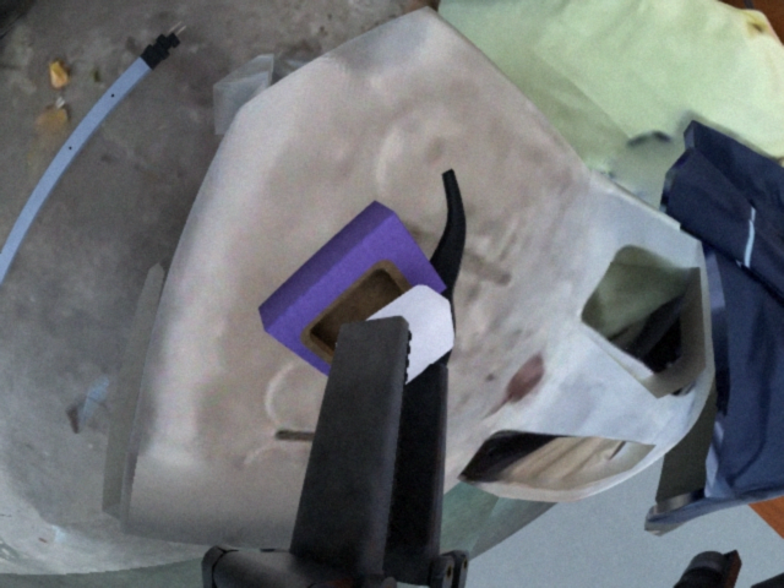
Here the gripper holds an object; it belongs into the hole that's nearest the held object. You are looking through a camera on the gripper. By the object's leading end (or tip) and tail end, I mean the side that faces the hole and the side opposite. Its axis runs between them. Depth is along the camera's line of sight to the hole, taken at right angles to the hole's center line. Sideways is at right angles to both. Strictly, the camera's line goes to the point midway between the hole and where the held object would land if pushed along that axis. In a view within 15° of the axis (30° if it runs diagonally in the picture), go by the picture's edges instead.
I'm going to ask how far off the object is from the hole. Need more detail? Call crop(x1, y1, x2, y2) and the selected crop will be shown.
crop(290, 200, 500, 410)
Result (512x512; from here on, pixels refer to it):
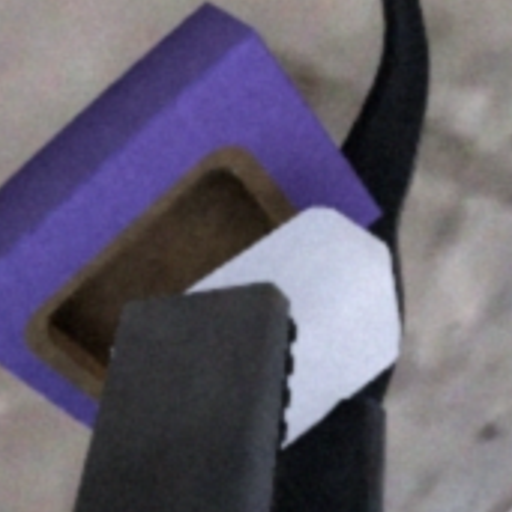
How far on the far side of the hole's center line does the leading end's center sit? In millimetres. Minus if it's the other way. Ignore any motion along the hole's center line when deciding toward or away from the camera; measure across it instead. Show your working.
Leading end at (234, 322), hole at (175, 289)
Gap along the axis ≈ 18.6 mm
Pushed straight in, it lands at (185, 261)
Its miss has a component of 16.2 px nearer to the camera
Scale that way ≈ 4.75 px/mm
Offset = 16.2 / 4.75 = 3.4 mm
So: -3.4
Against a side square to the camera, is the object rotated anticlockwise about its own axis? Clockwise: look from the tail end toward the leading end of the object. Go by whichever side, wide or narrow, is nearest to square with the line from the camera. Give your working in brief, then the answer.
Across its leading end, its midline runs from (126, 398) to (334, 251)
Square to the camera, that would run from (144, 418) to (323, 226)
So it's rolled about 18° clockwise
So: no
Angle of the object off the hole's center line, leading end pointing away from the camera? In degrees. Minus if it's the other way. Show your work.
Leading end at (234, 322)
10 mm back along its center line: (275, 360)
If it were straight, that would be at (265, 361)
The difference has a component of 5.8 px further from the camera
At about 4.92 px/mm, that's 5.8 / 4.92 = 1.2 mm
Its tail end leans asin(1.2 / 10) = 7° that way, so its leading end points nearer to the camera
So: -7
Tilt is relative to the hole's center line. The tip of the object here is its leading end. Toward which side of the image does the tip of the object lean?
Left
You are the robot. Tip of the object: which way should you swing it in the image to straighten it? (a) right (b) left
a
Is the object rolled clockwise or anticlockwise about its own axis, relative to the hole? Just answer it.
clockwise
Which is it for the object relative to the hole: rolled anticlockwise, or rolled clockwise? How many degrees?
17° clockwise
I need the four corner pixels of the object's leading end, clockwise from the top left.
(96, 344), (321, 192), (345, 304), (152, 444)
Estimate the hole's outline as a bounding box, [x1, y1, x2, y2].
[33, 154, 305, 406]
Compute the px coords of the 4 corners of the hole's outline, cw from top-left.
(33, 328), (224, 154), (305, 252), (133, 406)
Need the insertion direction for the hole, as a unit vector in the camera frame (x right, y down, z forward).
[-0.44, -0.46, 0.77]
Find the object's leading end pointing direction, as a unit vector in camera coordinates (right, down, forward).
[-0.58, -0.45, 0.68]
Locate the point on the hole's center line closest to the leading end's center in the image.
(223, 352)
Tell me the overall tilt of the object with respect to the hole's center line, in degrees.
10
